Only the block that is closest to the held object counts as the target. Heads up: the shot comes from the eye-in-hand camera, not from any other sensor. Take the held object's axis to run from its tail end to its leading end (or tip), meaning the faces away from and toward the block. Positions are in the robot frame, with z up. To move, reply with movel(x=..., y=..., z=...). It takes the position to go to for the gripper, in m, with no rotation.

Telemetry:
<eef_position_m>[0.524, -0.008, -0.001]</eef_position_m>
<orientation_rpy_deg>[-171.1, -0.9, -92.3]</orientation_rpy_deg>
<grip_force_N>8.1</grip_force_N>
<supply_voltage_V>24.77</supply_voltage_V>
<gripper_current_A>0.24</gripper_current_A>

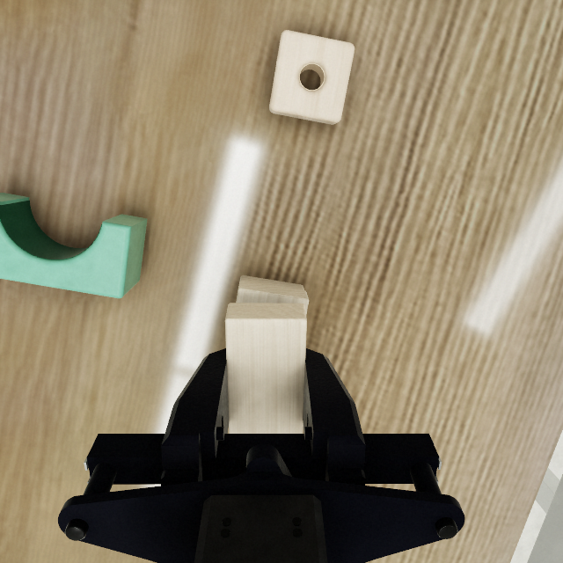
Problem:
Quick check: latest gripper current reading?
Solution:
0.24 A
